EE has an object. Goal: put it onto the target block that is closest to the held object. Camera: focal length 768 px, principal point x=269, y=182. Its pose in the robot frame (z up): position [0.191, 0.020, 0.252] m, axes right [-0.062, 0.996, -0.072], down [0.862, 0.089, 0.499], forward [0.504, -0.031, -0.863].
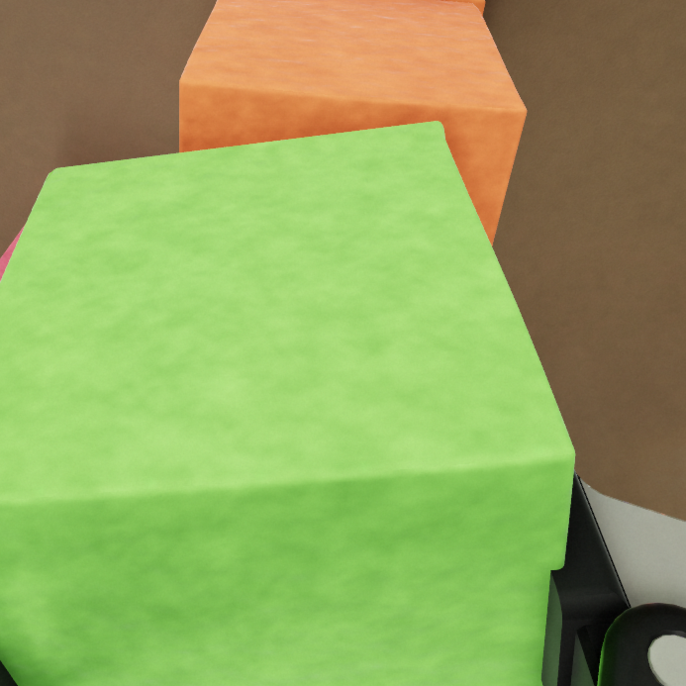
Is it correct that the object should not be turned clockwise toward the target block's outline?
No
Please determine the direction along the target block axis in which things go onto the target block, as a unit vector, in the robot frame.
[0.00, 0.00, -1.00]
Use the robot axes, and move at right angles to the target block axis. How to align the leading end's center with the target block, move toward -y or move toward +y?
+y
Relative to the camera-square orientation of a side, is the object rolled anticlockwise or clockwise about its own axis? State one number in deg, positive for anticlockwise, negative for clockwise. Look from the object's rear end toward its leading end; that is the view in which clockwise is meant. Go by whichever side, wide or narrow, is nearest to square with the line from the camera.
8
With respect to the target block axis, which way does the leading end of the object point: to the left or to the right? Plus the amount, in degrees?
Left, 4°
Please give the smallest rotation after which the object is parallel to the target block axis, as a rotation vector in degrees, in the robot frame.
[4, -2, 0]
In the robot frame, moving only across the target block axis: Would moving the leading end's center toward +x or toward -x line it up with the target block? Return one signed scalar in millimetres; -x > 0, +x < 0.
0.8
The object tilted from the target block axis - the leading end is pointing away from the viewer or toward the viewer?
Toward
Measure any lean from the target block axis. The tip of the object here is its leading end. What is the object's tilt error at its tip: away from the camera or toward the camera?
The tip is off by 2° toward the camera.
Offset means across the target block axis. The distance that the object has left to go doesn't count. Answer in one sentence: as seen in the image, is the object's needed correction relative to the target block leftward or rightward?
Its needed correction is rightward.
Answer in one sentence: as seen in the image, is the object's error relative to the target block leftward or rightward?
Its error is leftward.
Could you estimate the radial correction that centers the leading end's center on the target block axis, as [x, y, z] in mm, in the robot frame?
[-0.8, 11.0, 0.0]
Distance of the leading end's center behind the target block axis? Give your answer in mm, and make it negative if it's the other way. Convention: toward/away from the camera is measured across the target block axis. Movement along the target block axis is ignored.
0.3
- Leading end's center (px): x=271, y=293
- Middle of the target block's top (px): x=333, y=240
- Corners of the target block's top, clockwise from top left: x=176, y=78, x=530, y=109, x=463, y=373, x=176, y=345
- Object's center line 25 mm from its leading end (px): x=270, y=402
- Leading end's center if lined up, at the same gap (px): x=333, y=295
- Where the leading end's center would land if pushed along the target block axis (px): x=277, y=238
